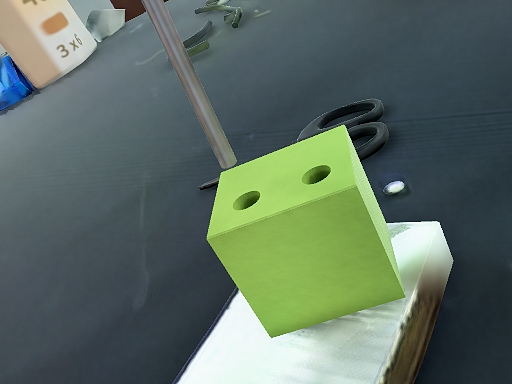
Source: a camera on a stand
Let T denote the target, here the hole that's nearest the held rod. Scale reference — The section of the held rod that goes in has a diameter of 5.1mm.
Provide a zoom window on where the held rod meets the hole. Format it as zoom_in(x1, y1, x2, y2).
zoom_in(140, 90, 320, 270)
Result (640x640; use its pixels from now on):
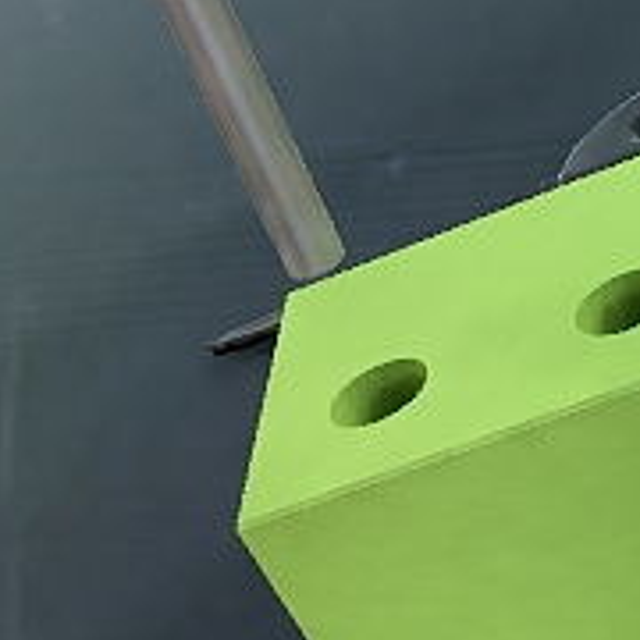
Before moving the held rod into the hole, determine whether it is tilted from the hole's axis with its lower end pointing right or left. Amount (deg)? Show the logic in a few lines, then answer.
Lower end at (317, 263)
10 mm back along its center line: (268, 159)
If it were straight, that would be at (260, 164)
The difference has a component of 9.5 px right
At about 12.48 px/mm, that's 9.5 / 12.48 = 0.8 mm
Its upper end leans asin(0.8 / 10) = 5° that way, so its lower end points left
=> Left, 5°
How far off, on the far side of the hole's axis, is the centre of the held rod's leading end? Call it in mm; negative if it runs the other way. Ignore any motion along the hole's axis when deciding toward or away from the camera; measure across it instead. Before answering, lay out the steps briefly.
Lower end at (317, 263), hole at (378, 392)
Gap along the axis ≈ 11.3 mm
Pushed straight in, it lands at (377, 369)
Its miss has a component of 21.0 px away from the camera
Scale that way ≈ 5.5 px/mm
Offset = 21.0 / 5.5 = 3.8 mm
=> +3.8
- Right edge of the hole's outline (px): (426, 365)
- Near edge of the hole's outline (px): (391, 415)
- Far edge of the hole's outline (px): (366, 370)
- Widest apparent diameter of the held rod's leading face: 61 px
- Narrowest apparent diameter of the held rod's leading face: 24 px
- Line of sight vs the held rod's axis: 67°
